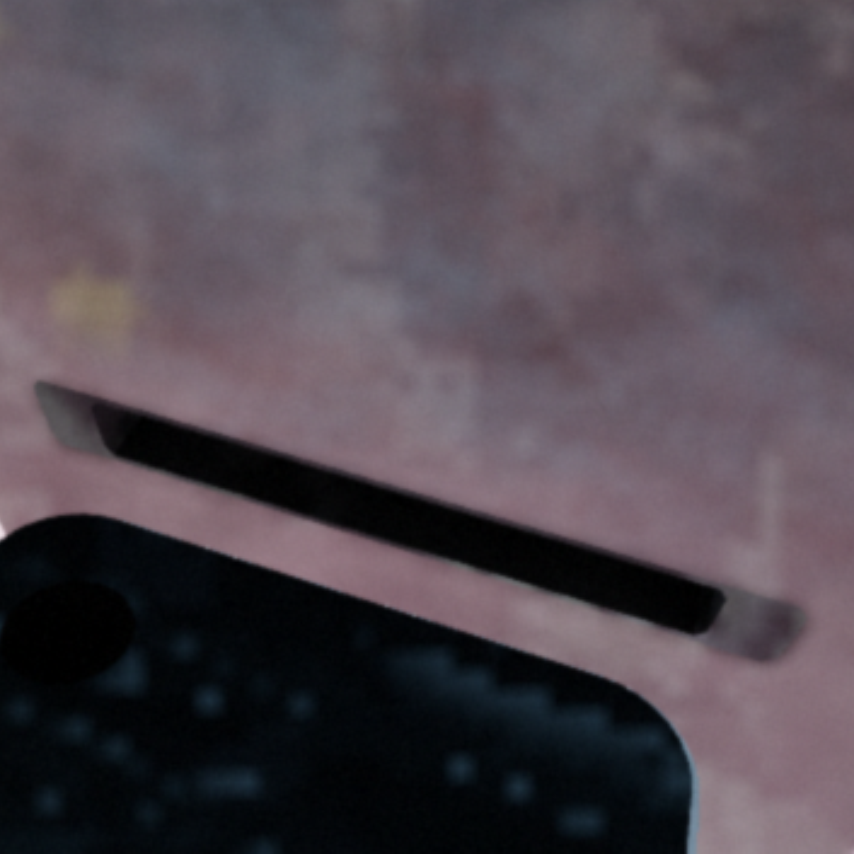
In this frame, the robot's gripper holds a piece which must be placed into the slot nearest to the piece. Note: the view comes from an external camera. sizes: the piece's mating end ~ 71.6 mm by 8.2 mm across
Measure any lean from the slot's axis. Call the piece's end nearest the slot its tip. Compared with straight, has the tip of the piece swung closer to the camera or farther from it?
farther
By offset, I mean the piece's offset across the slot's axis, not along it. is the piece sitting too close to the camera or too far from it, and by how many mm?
too close to the camera, 2.2 mm
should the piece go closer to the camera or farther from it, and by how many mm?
farther from the camera, 2.2 mm
